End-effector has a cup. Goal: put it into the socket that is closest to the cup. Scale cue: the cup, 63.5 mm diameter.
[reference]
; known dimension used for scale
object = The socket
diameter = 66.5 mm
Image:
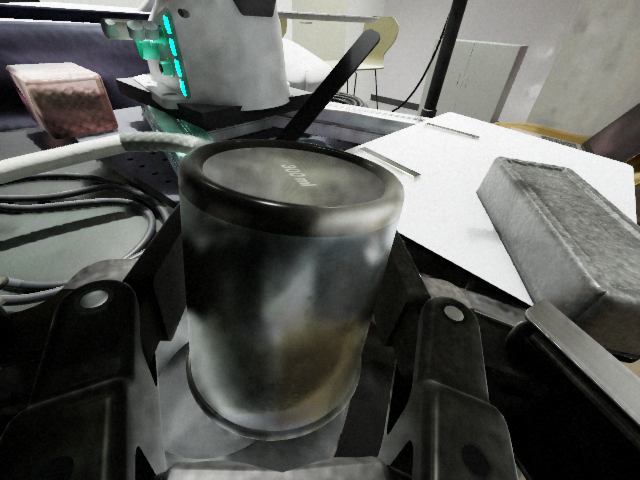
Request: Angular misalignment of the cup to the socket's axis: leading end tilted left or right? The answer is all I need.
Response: left

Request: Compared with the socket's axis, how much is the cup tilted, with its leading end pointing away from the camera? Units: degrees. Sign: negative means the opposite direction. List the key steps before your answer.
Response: Leading end at (278, 347)
50 mm back along its center line: (290, 233)
If it were straight, that would be at (273, 246)
The difference has a component of 11.9 px away from the camera
At about 2.3 px/mm, that's 11.9 / 2.3 = 5.2 mm
Its top leans asin(5.2 / 50) = 6° that way, so its leading end points towards the camera
So: -6

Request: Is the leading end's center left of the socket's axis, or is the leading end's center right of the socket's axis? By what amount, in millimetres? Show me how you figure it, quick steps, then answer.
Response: Leading end at (278, 347), socket at (224, 363)
Gap along the axis ≈ 18.6 mm
Pushed straight in, it lands at (279, 372)
Its miss has a component of 52.8 px right
Scale that way ≈ 2.5 px/mm
Offset = 52.8 / 2.5 = 21.1 mm
So: right, 21.1 mm

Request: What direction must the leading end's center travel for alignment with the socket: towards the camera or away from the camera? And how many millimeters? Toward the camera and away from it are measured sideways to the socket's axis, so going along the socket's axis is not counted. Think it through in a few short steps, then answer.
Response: Leading end at (278, 347), socket at (224, 363)
Gap along the axis ≈ 18.6 mm
Pushed straight in, it lands at (279, 372)
Its miss has a component of 24.0 px towards the camera
Scale that way ≈ 2.23 px/mm
Offset = 24.0 / 2.23 = 10.8 mm
So: away, 10.8 mm

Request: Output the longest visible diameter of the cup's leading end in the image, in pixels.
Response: 175 px

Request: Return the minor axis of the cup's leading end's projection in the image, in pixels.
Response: 149 px

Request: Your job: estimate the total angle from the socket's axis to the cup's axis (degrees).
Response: 9°
